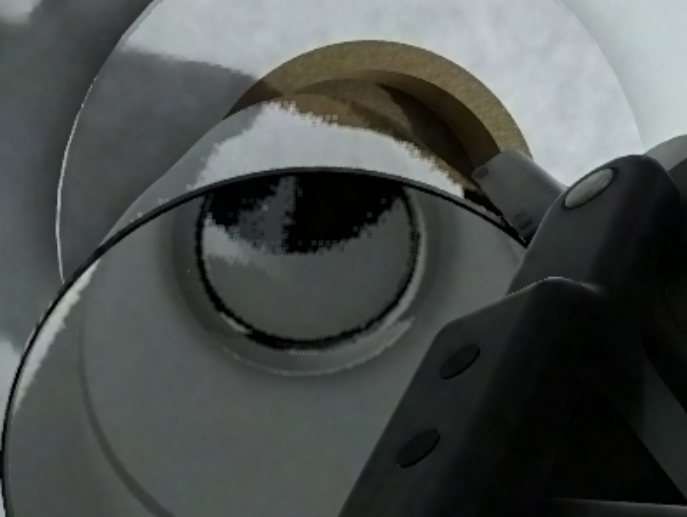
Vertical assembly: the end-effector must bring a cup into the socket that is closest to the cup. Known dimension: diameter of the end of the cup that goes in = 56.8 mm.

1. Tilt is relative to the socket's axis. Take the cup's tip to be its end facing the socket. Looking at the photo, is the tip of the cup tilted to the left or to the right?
To the right.

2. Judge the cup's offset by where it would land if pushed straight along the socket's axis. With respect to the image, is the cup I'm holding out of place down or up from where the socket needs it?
down

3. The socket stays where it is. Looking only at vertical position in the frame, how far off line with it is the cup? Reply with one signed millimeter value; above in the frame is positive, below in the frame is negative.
-1.2 mm

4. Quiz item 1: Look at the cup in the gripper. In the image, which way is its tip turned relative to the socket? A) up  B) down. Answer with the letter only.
A

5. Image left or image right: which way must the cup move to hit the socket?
Image right
